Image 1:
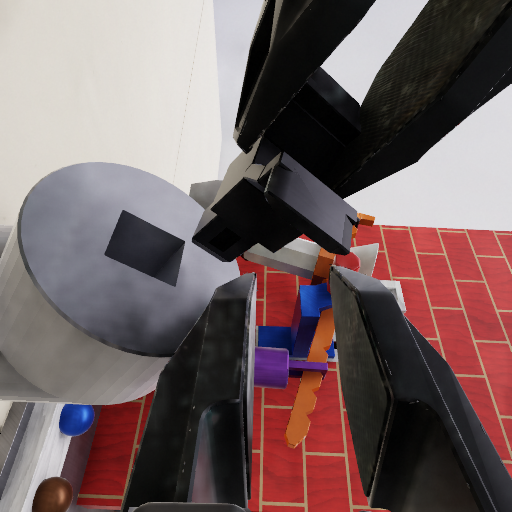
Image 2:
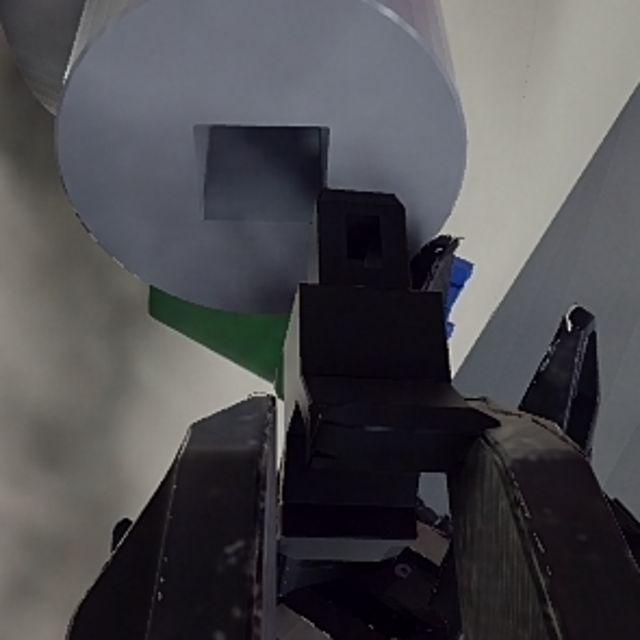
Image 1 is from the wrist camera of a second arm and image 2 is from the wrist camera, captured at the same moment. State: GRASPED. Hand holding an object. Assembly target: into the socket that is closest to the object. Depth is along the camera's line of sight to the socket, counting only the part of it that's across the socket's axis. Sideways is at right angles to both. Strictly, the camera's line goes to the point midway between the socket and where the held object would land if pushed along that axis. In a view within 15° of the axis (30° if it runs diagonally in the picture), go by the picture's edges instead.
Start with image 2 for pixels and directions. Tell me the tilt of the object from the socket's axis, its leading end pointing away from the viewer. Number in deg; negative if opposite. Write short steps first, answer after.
If it were straight, the object would be seen about 40° from end-on
It's seen about 51° from end-on
Its rear end leans 51 - 40 = 11° away from the viewer, so its leading end points toward the viewer
So: -11

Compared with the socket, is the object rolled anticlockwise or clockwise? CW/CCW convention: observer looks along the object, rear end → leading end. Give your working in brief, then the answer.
Across its leading end, its midline runs from (314, 205) to (392, 211)
Matched to the socket, that would run from (314, 208) to (393, 208)
So it's rolled about 6° clockwise
So: Clockwise

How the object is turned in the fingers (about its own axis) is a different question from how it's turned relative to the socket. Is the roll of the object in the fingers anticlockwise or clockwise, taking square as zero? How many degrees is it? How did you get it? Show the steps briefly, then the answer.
Across its leading end, its midline runs from (314, 205) to (392, 211)
Square in the fingers, that would run from (314, 208) to (393, 208)
So it's rolled about 7° clockwise
So: Clockwise, 7°

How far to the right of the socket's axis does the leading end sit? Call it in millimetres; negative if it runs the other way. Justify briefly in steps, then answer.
Leading end at (353, 208), socket at (262, 175)
Gap along the axis ≈ 10.0 mm
Pushed straight in, it lands at (350, 163)
Its miss has a component of 88.8 px to the right
Scale that way ≈ 6.79 px/mm
Offset = 88.8 / 6.79 = 13.1 mm
So: 13.1

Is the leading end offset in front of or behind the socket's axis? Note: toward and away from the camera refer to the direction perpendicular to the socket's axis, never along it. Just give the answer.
In front

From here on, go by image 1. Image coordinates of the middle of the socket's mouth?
(148, 247)

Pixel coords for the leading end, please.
(211, 241)

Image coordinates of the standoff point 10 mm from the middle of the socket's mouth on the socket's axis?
(166, 224)

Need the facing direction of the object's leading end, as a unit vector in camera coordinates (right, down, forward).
[-0.59, 0.40, 0.70]

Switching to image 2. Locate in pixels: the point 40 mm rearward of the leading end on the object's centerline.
(367, 477)

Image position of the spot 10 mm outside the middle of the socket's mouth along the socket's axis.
(260, 220)

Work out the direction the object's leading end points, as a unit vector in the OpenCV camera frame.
[-0.01, -0.90, 0.44]

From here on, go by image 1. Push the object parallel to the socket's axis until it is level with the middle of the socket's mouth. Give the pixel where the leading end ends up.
(192, 261)

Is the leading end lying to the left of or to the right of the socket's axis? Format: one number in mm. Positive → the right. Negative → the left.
11.5

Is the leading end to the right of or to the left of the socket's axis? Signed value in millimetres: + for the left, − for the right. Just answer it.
-11.5
